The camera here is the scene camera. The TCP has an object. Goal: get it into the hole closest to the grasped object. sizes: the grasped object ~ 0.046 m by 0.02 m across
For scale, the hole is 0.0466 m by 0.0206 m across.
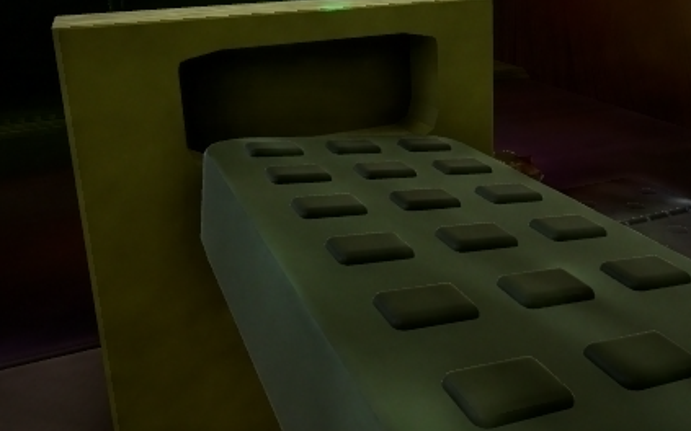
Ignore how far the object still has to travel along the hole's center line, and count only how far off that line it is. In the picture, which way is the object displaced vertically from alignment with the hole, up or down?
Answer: Down
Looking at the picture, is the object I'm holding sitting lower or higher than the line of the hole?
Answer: lower
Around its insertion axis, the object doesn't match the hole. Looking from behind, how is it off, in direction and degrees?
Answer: Clockwise by 7.7°
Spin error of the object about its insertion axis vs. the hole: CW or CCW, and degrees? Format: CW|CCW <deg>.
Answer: CW 7.7
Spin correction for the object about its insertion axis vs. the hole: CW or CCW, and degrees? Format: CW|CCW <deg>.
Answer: CCW 7.7
